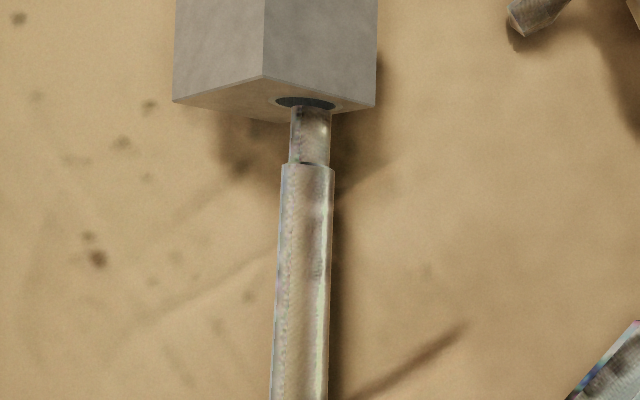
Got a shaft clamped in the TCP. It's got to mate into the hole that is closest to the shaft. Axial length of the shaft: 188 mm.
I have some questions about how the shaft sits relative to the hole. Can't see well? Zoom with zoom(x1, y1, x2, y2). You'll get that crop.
zoom(120, 20, 450, 350)
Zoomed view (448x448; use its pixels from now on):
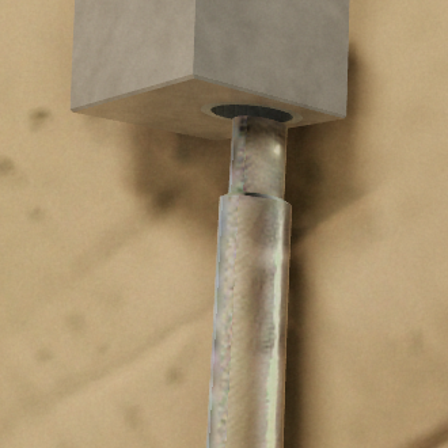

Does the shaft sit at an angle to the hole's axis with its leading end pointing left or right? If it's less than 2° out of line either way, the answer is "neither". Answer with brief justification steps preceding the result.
Leading end at (260, 122)
50 mm back along its center line: (249, 369)
If it were straight, that would be at (252, 369)
The difference has a component of 3.3 px left
At about 5.0 px/mm, that's 3.3 / 5.0 = 0.7 mm
Its tail end leans asin(0.7 / 50) = 1° that way, so its leading end points right
Answer: neither

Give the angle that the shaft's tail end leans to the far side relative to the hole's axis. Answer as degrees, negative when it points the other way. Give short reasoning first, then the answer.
If it were straight, the shaft would be seen about 78° from end-on
It's seen about 77° from end-on
Its tail end leans 78 - 77 = 1° to the near side, so its leading end points to the far side
Answer: -1

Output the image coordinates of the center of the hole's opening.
(252, 114)

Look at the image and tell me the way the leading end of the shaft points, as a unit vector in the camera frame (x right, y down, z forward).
[0.04, -1.00, 0.06]

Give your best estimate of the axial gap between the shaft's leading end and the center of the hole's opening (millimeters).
1.6 mm

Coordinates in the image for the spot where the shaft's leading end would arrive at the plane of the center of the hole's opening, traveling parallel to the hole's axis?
(260, 114)
